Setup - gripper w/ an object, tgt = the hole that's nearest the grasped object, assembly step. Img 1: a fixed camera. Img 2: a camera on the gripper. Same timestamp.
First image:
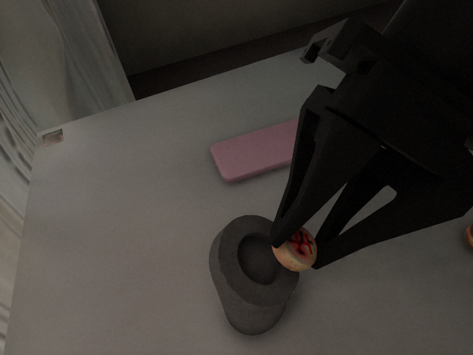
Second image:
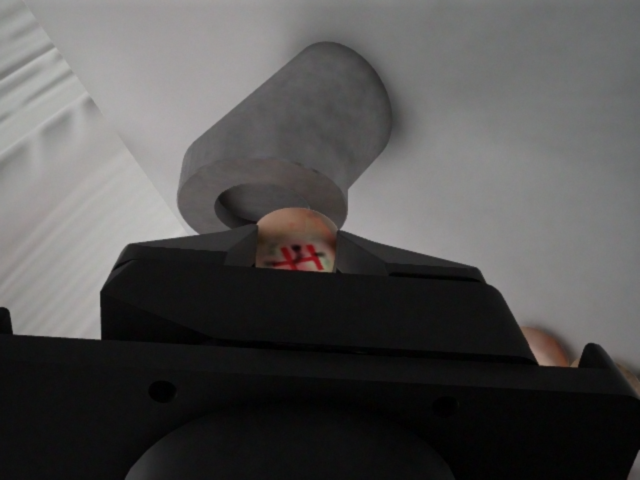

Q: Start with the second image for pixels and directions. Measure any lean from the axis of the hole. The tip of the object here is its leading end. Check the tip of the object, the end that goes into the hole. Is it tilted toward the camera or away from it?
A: Away from it
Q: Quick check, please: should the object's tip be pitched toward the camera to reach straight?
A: Yes
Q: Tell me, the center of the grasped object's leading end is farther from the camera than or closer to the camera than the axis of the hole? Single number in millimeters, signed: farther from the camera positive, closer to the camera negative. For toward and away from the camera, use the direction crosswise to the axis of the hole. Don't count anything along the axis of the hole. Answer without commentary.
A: -6.2
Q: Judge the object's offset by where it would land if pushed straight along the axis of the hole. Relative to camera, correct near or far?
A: Far
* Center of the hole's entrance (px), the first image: (261, 257)
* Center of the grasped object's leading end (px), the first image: (289, 250)
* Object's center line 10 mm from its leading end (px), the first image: (299, 242)
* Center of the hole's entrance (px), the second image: (262, 211)
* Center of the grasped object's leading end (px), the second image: (296, 233)
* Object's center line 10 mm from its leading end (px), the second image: (295, 260)
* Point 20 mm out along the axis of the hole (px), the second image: (258, 265)
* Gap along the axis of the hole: 11.5 mm
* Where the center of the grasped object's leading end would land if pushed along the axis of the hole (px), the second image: (298, 203)
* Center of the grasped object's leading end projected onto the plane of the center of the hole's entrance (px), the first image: (278, 256)
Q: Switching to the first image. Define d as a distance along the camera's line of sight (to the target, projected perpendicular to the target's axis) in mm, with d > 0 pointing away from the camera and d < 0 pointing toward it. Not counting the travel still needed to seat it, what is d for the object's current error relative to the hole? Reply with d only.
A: 11.7
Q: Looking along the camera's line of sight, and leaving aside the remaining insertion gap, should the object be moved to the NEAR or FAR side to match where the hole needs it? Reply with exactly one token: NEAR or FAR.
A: NEAR
